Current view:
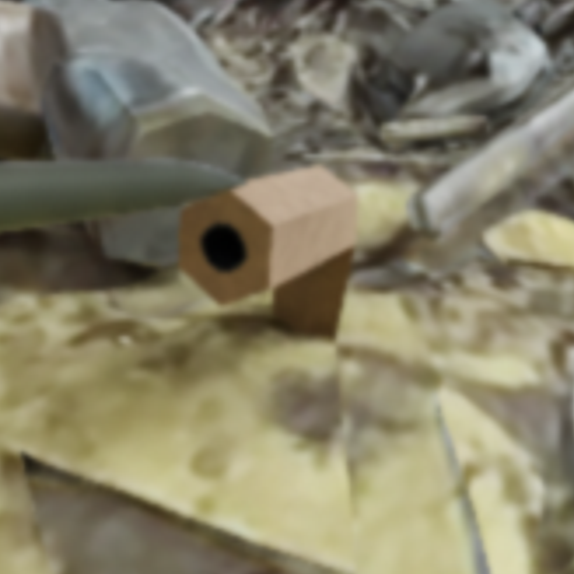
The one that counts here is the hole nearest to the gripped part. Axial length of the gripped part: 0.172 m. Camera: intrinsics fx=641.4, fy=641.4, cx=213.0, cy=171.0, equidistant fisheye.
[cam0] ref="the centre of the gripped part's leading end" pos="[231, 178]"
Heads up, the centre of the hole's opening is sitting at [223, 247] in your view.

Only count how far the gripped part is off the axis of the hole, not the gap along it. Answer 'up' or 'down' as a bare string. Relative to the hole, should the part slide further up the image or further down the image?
down
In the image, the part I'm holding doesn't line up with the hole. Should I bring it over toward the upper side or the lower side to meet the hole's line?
lower
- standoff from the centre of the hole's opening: 6.1 mm
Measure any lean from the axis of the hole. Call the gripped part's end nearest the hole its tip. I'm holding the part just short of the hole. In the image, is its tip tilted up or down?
Down
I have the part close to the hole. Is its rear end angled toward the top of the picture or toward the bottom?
Top
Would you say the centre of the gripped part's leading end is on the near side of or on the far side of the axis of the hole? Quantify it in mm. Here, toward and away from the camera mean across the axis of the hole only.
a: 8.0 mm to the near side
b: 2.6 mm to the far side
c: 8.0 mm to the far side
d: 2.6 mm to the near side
a
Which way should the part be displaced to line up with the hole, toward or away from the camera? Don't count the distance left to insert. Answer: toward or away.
away
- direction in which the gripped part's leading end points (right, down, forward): [0.45, -0.02, 0.89]
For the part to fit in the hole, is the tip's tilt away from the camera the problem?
Yes
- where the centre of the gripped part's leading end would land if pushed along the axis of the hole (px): [257, 173]
